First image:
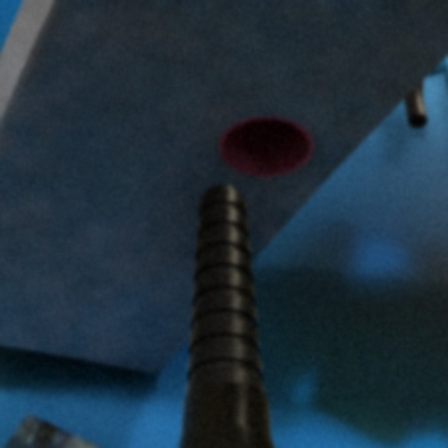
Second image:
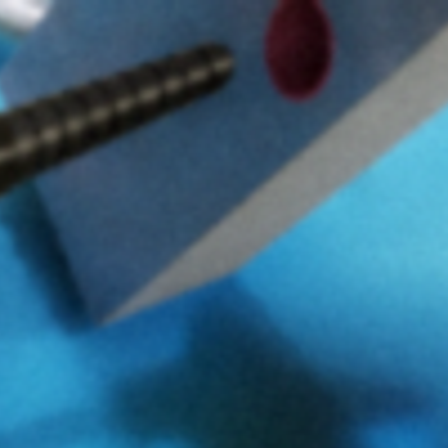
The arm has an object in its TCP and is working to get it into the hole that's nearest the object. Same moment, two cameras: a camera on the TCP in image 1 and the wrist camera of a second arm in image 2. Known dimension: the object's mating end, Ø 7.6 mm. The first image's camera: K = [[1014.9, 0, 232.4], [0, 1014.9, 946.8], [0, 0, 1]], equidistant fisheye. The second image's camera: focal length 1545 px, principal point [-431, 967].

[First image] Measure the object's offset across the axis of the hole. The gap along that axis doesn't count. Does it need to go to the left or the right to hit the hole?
right

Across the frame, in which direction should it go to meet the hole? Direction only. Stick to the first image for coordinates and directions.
right

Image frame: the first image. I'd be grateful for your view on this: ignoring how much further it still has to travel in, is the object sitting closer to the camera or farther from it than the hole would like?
farther

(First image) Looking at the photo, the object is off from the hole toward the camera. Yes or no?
No

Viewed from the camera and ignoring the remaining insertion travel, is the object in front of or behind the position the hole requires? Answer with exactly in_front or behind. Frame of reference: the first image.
behind
